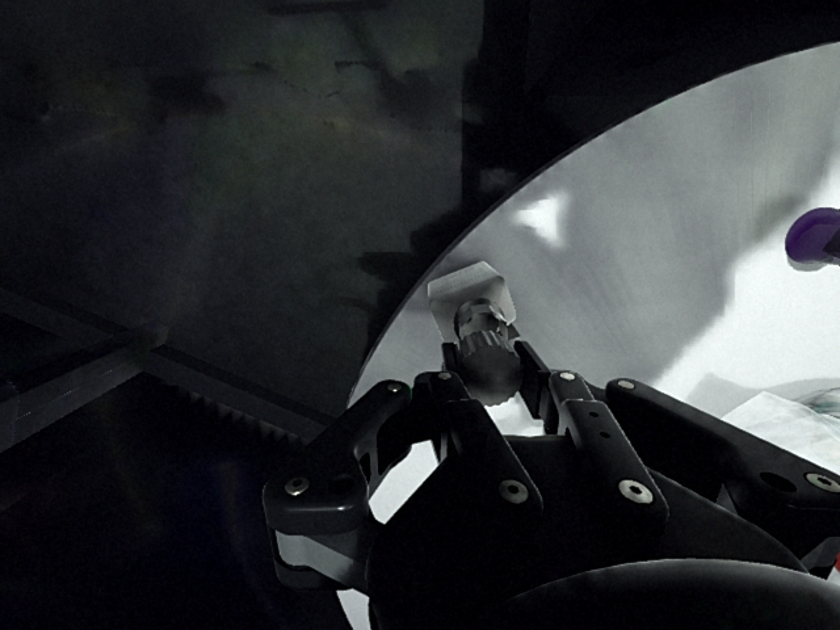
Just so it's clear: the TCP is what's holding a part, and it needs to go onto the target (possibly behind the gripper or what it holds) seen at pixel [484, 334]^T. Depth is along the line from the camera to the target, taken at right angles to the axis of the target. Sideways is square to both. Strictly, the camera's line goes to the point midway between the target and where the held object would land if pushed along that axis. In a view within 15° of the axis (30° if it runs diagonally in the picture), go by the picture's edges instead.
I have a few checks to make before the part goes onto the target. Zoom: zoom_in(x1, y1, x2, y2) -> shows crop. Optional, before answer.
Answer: zoom_in(390, 270, 530, 410)
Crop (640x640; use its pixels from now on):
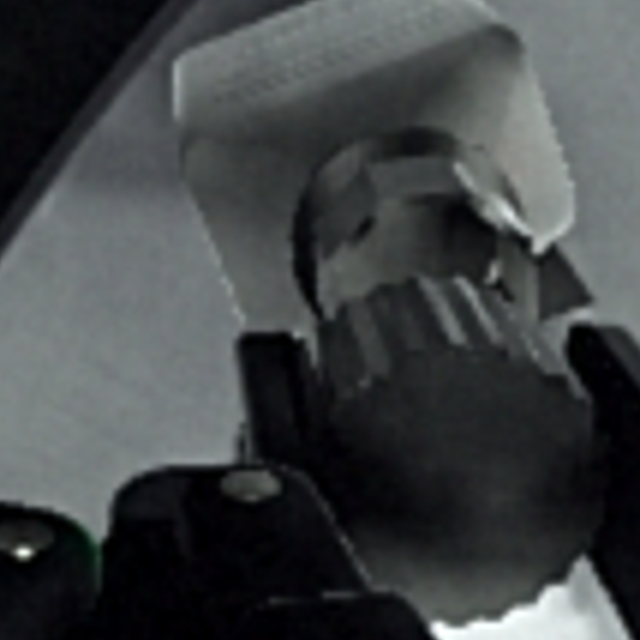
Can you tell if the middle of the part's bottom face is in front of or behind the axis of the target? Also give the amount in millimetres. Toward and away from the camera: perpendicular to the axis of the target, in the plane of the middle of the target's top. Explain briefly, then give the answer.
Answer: Leading end at (421, 412), target at (432, 294)
Gap along the axis ≈ 20.1 mm
Pushed straight on, it lands at (393, 342)
Its miss has a component of 28.9 px away from the viewer
Scale that way ≈ 7.44 px/mm
Offset = 28.9 / 7.44 = 3.9 mm
So: 3.9 mm behind
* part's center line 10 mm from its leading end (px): (438, 453)
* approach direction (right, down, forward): [0.01, -0.30, 0.95]
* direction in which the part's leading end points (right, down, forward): [-0.01, -0.30, 0.95]
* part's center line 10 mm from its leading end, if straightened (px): (437, 453)
